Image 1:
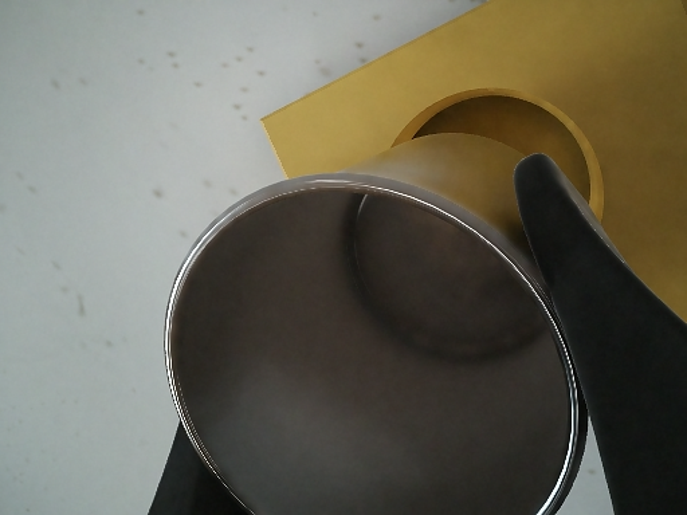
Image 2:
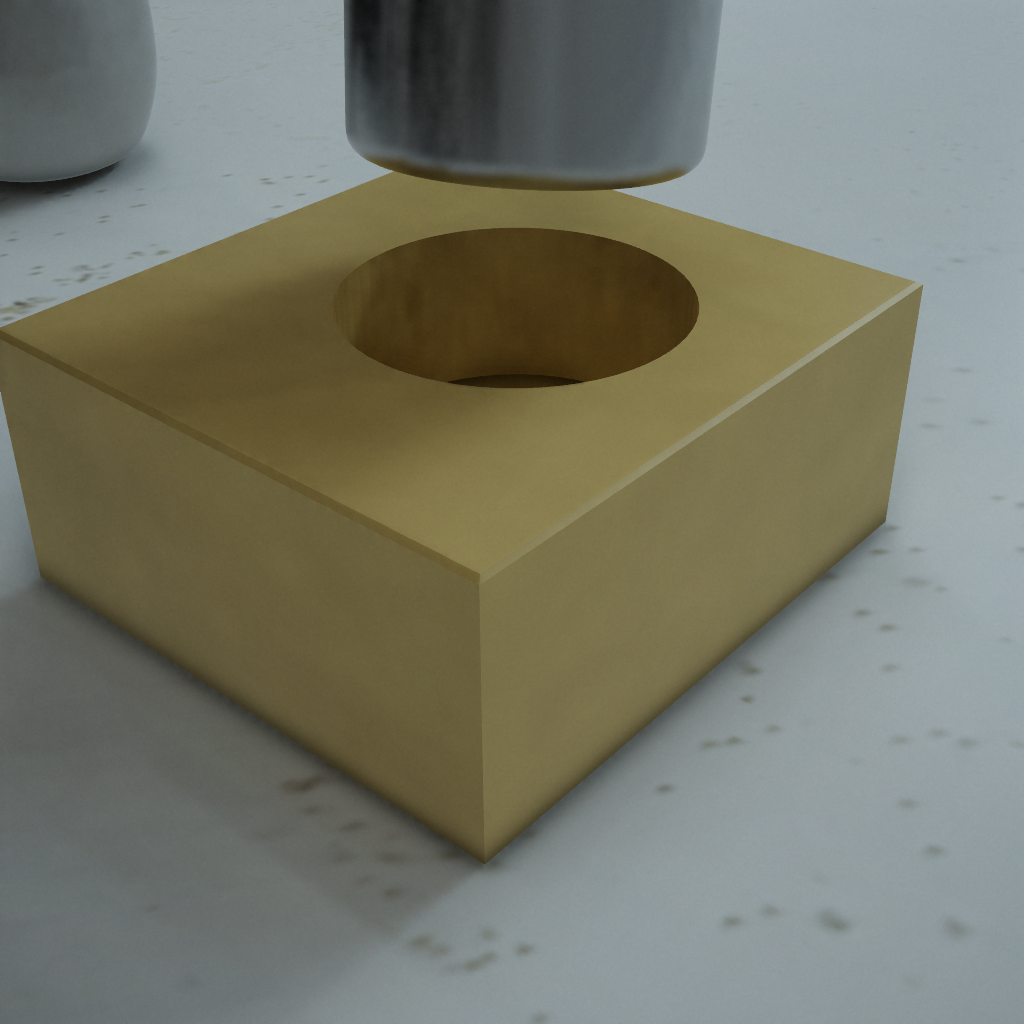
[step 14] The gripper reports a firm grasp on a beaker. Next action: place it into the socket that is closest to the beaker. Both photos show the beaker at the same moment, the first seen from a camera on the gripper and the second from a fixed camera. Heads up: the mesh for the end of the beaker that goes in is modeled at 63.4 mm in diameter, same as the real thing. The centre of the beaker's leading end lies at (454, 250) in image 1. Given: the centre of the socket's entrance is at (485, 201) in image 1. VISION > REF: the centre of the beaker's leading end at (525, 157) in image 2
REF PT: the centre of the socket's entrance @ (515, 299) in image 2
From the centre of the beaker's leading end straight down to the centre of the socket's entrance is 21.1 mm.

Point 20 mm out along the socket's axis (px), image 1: (482, 208)
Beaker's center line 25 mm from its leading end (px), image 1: (432, 280)
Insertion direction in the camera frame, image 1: [0.24, -0.17, 0.96]
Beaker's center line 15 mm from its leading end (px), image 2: (529, 69)
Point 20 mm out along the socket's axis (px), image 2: (515, 191)
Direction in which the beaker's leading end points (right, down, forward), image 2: [-0.05, 0.92, 0.40]
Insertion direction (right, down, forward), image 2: [0.00, 0.83, 0.55]
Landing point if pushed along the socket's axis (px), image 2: (524, 269)
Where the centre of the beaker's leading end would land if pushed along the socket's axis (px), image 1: (460, 238)

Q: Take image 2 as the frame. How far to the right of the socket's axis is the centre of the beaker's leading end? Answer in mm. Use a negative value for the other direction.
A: +1.7

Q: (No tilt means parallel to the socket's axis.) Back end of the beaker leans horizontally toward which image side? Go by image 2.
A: Right

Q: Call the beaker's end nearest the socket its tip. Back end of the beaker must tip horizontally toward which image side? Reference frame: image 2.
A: Left

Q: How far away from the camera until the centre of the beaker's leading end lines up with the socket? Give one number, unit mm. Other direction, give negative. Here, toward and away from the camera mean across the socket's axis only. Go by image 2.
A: -13.0

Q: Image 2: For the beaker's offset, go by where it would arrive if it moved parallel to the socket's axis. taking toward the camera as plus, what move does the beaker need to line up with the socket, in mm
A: +13.0 mm

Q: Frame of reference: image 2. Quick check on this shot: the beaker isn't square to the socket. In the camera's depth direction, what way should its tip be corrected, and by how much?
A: Away from the camera, 10°

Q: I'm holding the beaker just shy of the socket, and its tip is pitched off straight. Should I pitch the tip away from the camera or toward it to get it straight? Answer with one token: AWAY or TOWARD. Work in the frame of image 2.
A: AWAY

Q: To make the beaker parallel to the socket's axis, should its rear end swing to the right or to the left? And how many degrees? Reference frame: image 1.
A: Right, 7°

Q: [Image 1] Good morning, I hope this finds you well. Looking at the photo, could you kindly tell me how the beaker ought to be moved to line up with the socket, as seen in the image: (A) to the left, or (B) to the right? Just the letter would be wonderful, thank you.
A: B

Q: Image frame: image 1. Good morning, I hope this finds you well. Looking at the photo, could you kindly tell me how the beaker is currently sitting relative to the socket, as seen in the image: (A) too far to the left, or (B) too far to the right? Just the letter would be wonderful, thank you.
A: A
